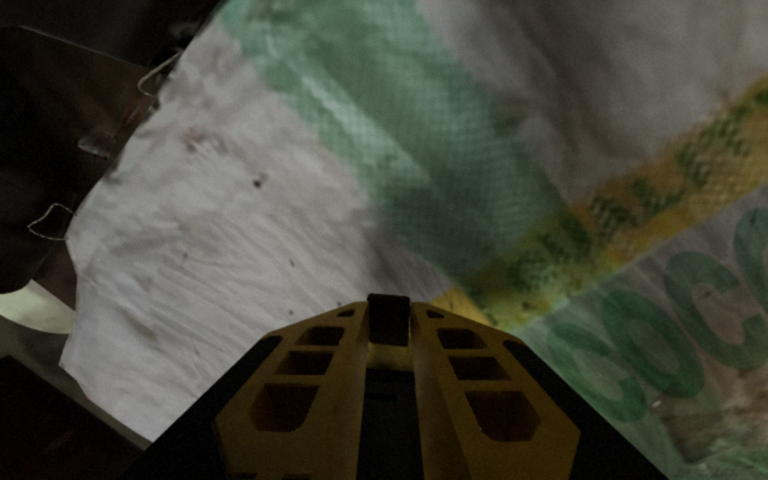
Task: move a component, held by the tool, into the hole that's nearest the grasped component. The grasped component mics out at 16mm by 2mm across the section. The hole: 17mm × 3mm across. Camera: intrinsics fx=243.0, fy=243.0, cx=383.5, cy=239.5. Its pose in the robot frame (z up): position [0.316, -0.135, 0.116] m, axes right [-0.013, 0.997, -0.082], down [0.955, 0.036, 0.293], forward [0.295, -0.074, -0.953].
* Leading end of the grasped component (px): (388, 343)
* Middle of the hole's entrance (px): (378, 396)
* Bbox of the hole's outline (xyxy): [360, 391, 397, 401]
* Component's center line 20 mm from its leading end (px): (388, 304)
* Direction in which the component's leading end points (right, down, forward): [0.01, 0.91, 0.42]
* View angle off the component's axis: 41.9°
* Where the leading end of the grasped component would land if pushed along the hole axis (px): (388, 386)
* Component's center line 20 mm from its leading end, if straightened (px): (388, 308)
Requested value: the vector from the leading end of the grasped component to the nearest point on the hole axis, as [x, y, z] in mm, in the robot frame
[1.1, -4.0, 4.7]
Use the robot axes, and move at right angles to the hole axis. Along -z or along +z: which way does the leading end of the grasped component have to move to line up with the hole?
+z
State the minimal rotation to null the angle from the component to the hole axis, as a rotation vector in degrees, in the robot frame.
[0, 5, -1]
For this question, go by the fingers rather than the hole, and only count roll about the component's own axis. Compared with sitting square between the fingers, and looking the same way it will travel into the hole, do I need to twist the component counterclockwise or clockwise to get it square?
counterclockwise
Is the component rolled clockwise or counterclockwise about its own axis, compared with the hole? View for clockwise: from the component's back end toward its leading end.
Clockwise
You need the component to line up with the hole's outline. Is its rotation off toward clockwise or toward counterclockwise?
It's off toward clockwise.
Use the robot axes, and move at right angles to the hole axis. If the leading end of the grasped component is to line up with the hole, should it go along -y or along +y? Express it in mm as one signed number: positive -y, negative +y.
4.0
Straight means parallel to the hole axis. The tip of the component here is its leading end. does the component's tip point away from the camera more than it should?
no
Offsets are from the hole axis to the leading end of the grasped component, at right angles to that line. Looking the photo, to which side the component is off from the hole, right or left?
Right
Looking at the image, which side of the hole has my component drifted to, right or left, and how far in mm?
Right, 4.5 mm
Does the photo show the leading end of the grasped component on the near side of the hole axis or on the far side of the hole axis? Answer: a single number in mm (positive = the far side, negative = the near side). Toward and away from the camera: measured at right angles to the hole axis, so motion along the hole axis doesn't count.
4.4
